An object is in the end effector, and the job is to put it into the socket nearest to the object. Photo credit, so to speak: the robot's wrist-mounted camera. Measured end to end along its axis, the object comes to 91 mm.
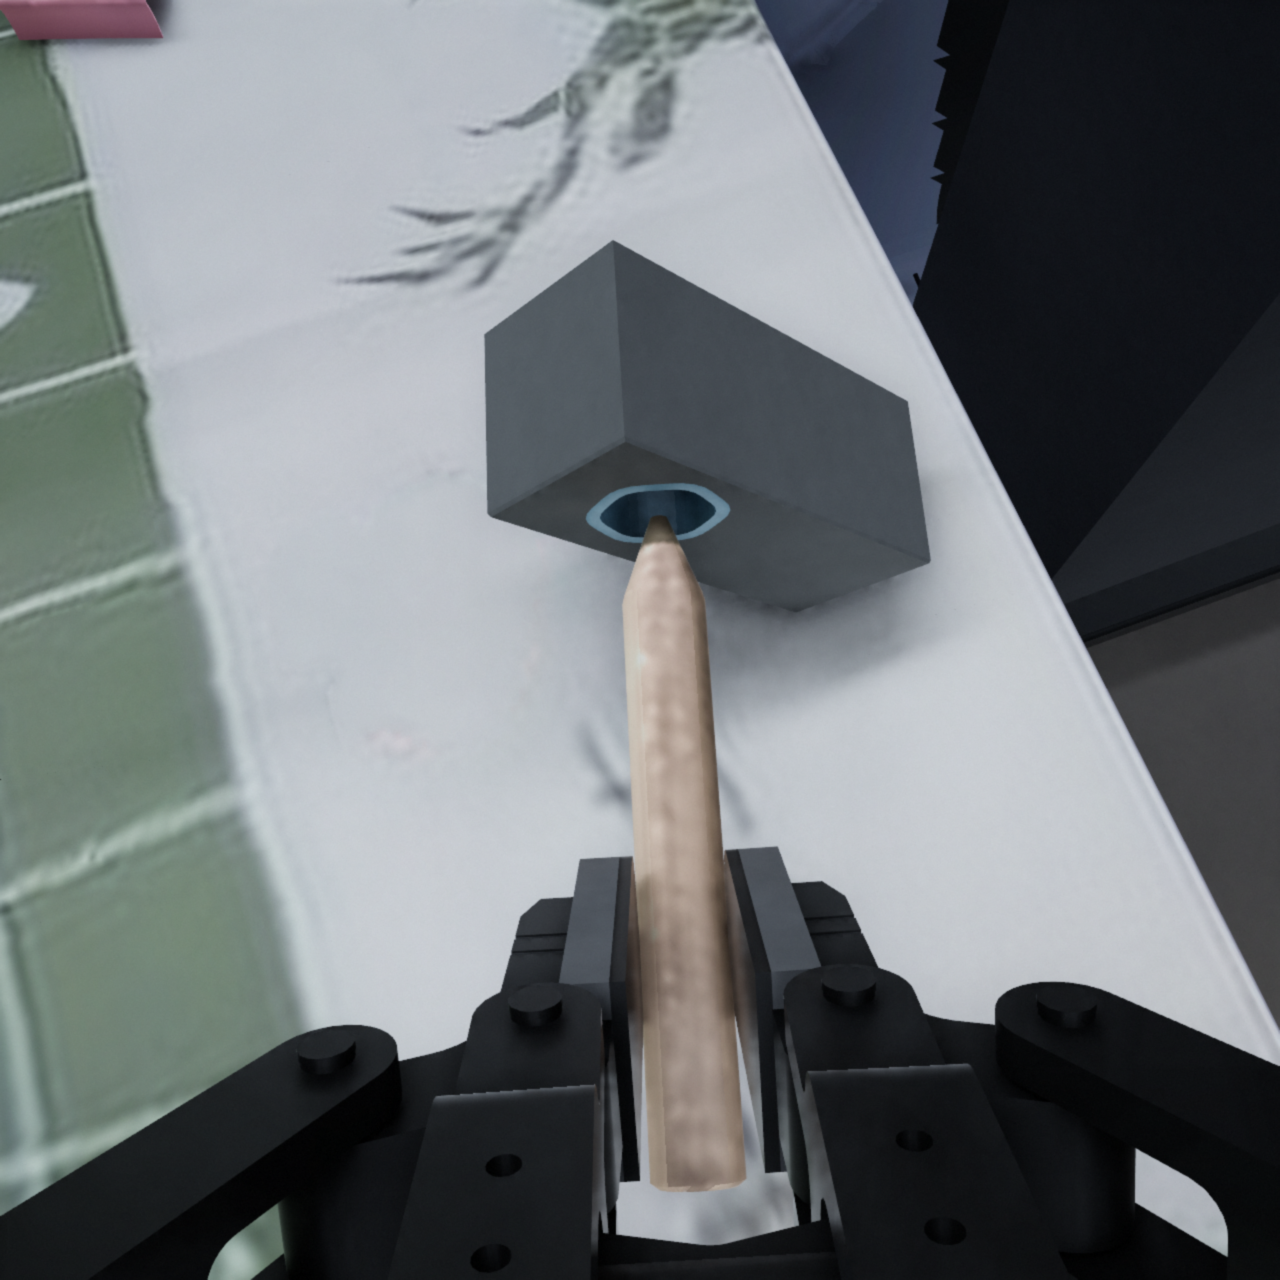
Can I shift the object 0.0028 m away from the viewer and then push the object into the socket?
Yes. It's already straight, so go ahead.
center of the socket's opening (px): [658, 514]
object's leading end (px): [658, 519]
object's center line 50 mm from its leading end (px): [679, 858]
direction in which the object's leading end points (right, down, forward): [-0.05, -0.95, 0.32]
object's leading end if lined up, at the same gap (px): [658, 526]
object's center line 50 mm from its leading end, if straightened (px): [681, 857]
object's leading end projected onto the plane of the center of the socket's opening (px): [657, 506]
